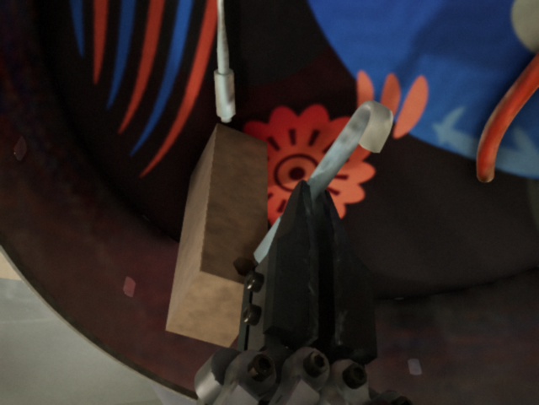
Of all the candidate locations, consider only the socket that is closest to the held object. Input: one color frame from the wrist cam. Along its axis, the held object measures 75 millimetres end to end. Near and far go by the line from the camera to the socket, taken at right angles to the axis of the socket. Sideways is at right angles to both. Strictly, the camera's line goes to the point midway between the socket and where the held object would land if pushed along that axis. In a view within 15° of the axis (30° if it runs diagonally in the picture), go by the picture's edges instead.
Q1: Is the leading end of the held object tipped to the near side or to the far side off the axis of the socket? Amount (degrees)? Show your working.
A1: If it were straight, the held object would be seen about 49° from end-on
It's seen about 50° from end-on
Its back end leans 50 - 49 = 1° to the far side, so its leading end points to the near side
Answer: near side, 1°

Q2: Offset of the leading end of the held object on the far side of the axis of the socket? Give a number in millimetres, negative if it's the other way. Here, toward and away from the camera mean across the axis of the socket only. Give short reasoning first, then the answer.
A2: Leading end at (259, 265), socket at (245, 267)
Gap along the axis ≈ 0.1 mm
Pushed straight in, it lands at (259, 265)
Its miss has a component of 9.0 px to the far side
Scale that way ≈ 1.91 px/mm
Offset = 9.0 / 1.91 = 4.7 mm
Answer: 4.7

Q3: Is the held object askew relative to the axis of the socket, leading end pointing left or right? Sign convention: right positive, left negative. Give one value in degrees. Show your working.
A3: Leading end at (259, 265)
50 mm back along its center line: (333, 162)
If it were straight, that would be at (329, 161)
The difference has a component of 4.0 px right
At about 3.31 px/mm, that's 4.0 / 3.31 = 1.2 mm
Its back end leans asin(1.2 / 50) = 1° that way, so its leading end points left
Answer: -1

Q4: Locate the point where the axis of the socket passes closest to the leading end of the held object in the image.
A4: (245, 267)

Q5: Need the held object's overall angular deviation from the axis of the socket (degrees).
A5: 2°
